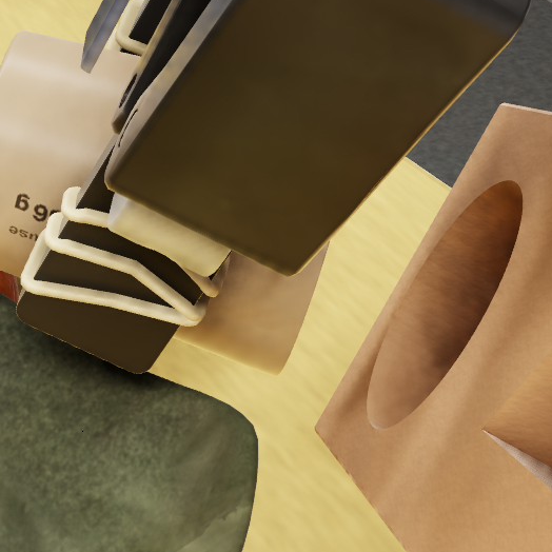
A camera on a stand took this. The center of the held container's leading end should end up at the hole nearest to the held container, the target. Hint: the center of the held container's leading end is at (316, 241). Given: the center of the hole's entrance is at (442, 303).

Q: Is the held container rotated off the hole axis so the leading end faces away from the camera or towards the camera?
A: Towards
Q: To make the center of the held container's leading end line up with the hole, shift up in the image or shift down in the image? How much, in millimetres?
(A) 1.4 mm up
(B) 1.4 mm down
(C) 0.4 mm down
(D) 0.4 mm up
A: A
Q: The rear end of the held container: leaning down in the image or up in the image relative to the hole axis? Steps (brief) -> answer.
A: Leading end at (316, 241)
50 mm back along its center line: (10, 148)
If it were straight, that would be at (37, 83)
The difference has a component of 71.3 px down in the image
At about 6.48 px/mm, that's 71.3 / 6.48 = 11.0 mm
Its rear end leans asin(11.0 / 50) = 13° that way, so its leading end points up in the image
=> Down
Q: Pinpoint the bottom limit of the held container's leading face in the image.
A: (276, 376)
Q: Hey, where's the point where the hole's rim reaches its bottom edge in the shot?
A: (372, 426)
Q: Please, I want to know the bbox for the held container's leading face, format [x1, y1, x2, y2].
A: [275, 107, 359, 376]
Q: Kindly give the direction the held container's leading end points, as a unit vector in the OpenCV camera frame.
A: [0.95, 0.28, 0.15]
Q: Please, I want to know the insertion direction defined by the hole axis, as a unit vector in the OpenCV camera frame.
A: [0.84, 0.47, 0.27]
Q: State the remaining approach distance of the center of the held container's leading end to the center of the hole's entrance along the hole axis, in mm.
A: 22.8 mm
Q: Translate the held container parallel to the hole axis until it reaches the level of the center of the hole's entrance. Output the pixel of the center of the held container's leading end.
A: (435, 309)
